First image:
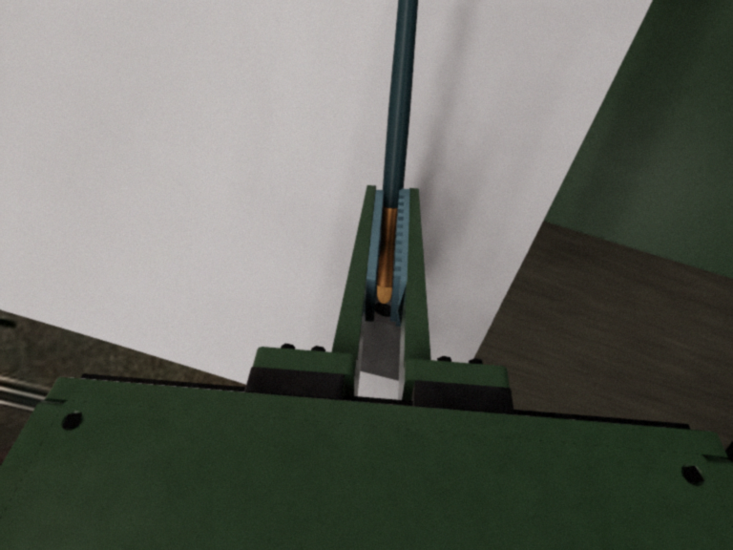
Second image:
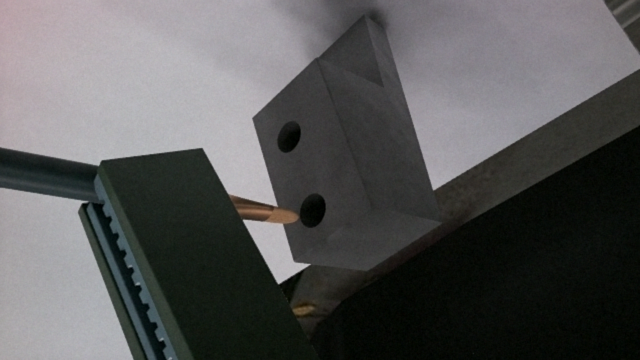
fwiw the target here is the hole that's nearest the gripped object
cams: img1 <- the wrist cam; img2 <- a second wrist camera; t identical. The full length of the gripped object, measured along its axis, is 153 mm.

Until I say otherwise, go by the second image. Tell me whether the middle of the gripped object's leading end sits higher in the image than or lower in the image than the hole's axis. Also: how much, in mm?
Lower, 3 mm

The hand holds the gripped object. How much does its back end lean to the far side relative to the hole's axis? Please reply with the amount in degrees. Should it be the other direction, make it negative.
15

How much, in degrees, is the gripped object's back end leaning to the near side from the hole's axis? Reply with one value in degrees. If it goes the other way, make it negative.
-15
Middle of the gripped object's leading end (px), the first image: [383, 303]
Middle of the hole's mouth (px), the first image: [384, 309]
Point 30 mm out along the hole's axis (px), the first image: [405, 253]
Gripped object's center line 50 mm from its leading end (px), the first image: [393, 188]
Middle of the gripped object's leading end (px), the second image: [297, 218]
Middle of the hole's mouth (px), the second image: [312, 210]
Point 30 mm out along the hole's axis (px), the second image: [219, 191]
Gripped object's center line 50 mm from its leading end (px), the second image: [94, 183]
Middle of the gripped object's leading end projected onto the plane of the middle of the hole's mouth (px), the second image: [311, 221]
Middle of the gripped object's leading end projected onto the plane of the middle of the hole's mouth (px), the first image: [380, 312]
